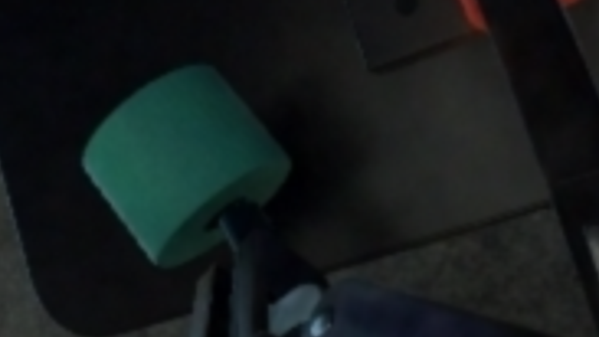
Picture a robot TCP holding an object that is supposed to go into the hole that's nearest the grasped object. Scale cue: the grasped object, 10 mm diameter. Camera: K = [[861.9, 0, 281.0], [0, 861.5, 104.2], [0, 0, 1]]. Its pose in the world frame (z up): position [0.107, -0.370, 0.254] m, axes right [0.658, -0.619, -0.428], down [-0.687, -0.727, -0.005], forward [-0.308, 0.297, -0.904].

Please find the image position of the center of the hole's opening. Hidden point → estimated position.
(225, 214)
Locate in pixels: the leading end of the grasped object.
(239, 214)
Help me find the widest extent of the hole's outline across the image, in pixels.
55
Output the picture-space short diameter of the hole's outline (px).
13
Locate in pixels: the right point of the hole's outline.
(247, 197)
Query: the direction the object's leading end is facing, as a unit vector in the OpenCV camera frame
[-0.46, -0.71, 0.54]
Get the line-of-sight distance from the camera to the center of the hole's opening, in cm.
19.5 cm
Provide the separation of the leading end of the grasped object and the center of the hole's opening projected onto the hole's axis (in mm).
2
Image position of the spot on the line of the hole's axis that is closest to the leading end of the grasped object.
(230, 220)
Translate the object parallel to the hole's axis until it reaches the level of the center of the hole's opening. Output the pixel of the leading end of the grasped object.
(234, 207)
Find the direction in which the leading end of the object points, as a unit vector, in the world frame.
[0.01, 0.96, -0.28]
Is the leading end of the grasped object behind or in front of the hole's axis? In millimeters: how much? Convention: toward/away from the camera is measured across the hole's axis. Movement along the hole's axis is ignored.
Hard to tell from this view: probably between 9 mm in front and 4 mm behind. A closer look or another angle would help.
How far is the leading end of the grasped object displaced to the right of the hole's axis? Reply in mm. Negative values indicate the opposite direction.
2
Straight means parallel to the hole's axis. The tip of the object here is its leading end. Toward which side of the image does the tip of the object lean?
Right
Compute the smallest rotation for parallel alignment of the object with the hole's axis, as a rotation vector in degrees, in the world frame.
[16, 0, 1]
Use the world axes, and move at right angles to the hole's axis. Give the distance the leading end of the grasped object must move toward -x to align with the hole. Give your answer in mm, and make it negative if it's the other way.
2
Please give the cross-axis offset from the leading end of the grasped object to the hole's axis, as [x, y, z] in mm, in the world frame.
[-1.9, 0.0, 1.4]
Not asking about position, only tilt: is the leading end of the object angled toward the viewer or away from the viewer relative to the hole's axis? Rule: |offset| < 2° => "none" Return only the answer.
Away
